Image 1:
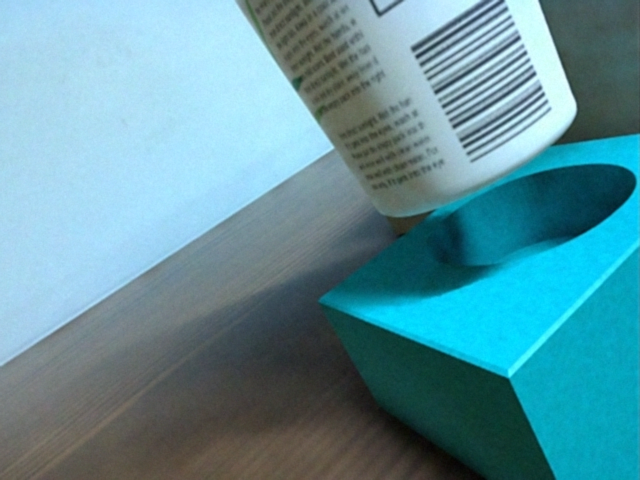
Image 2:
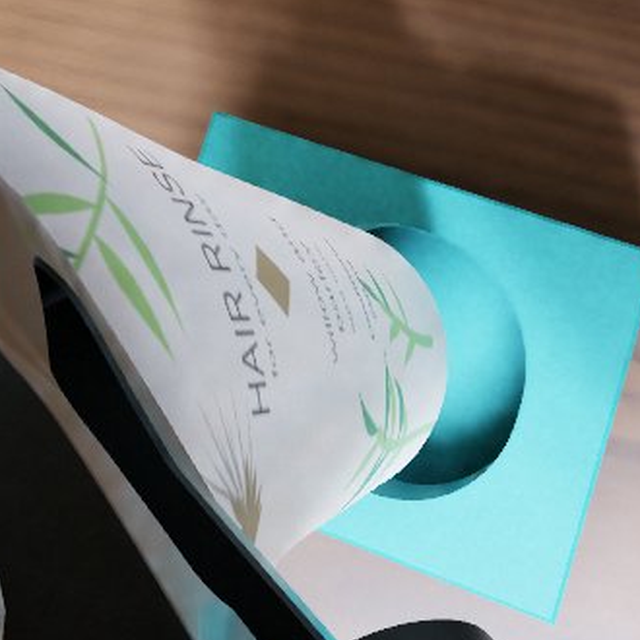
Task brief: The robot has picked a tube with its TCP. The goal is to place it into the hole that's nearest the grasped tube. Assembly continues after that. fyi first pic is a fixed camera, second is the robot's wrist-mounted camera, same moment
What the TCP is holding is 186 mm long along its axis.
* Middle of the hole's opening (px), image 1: (519, 211)
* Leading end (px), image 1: (469, 161)
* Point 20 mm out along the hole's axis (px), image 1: (492, 143)
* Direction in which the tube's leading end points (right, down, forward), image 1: [0.53, 0.81, 0.25]
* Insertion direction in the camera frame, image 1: [0.47, 0.84, 0.28]
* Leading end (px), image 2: (316, 358)
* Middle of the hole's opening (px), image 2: (394, 359)
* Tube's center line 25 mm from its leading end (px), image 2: (283, 355)
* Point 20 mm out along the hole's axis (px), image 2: (378, 365)
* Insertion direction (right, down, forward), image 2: [0.26, 0.19, 0.95]
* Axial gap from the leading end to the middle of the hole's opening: 21 mm
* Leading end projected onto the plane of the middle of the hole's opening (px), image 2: (336, 352)
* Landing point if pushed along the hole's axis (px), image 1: (500, 234)
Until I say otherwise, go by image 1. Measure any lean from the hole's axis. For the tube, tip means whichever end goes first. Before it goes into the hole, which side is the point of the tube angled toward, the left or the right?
It's angled toward the right.
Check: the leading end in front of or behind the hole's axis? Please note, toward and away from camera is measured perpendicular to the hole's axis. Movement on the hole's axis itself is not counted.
In front
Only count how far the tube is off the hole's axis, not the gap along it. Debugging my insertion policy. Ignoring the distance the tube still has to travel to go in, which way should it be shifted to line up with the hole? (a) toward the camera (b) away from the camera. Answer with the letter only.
b
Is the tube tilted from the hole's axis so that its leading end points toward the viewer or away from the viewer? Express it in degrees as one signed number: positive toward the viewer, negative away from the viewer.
0
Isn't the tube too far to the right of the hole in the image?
No
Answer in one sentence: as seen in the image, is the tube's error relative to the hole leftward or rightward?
Its error is leftward.
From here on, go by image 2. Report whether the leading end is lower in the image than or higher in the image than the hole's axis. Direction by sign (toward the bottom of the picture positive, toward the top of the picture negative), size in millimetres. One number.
-1
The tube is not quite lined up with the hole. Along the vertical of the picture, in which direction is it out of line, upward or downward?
Upward
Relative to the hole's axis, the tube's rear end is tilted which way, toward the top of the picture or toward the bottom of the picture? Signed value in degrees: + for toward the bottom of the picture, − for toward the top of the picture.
-4
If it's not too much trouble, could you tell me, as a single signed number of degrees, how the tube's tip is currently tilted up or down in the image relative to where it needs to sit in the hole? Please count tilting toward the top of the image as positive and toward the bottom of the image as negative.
-4°
